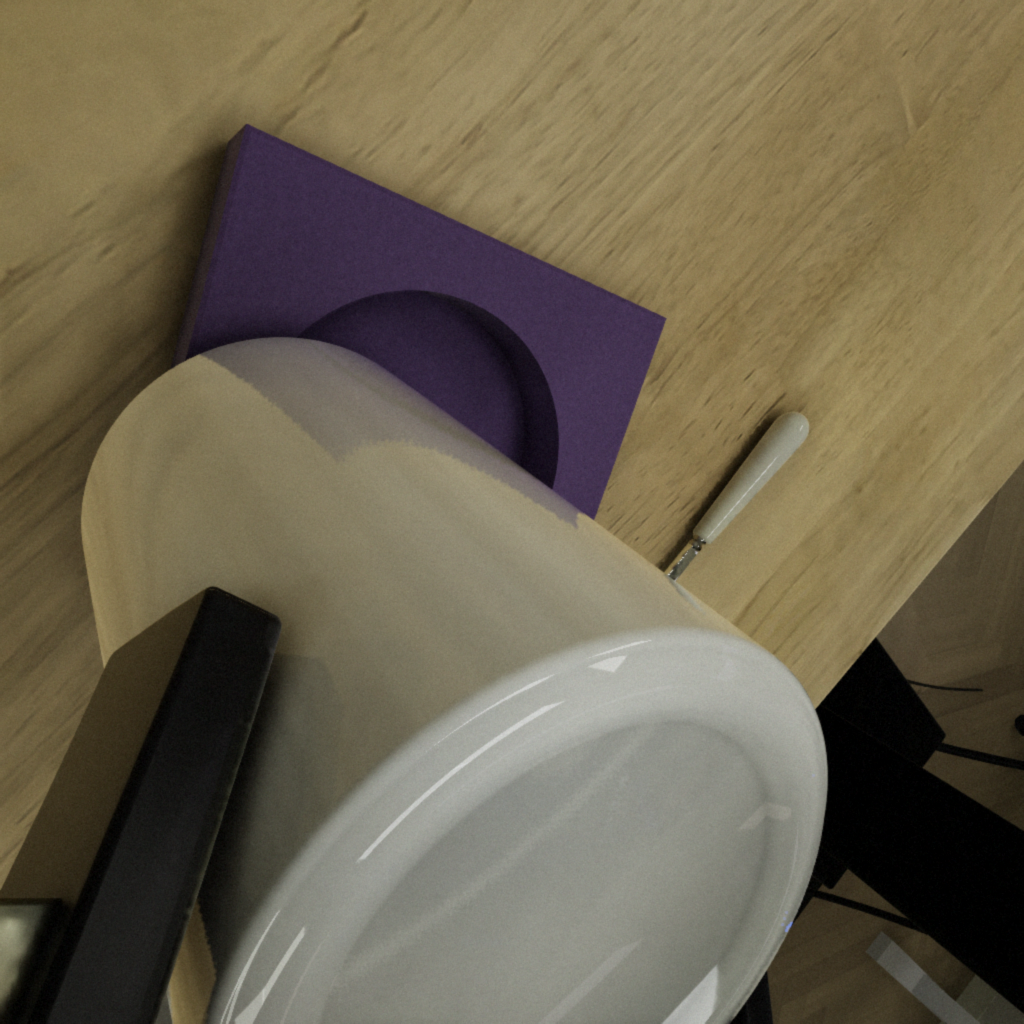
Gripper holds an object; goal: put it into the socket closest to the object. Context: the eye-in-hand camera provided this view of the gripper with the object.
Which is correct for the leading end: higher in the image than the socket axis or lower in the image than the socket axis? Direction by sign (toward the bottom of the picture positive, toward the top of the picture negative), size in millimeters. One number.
8.0
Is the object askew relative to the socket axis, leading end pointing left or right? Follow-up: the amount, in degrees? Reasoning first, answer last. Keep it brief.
Leading end at (286, 518)
50 mm back along its center line: (348, 609)
If it were straight, that would be at (341, 602)
The difference has a component of 5.9 px right
At about 5.59 px/mm, that's 5.9 / 5.59 = 1.1 mm
Its rear end leans asin(1.1 / 50) = 1° that way, so its leading end points left
So: left, 1 deg
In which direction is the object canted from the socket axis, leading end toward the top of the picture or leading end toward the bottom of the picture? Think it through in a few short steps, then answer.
Leading end at (286, 518)
50 mm back along its center line: (348, 609)
If it were straight, that would be at (341, 602)
The difference has a component of 8.9 px toward the bottom of the picture
At about 5.01 px/mm, that's 8.9 / 5.01 = 1.8 mm
Its rear end leans asin(1.8 / 50) = 2° that way, so its leading end points toward the top of the picture
So: up
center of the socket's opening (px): (414, 465)
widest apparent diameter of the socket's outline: 339 px
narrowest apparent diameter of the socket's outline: 309 px
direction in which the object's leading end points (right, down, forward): [-0.47, -0.32, 0.82]
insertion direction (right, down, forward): [-0.46, -0.29, 0.84]
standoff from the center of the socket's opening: 2.6 mm
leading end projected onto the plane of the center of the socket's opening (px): (284, 515)
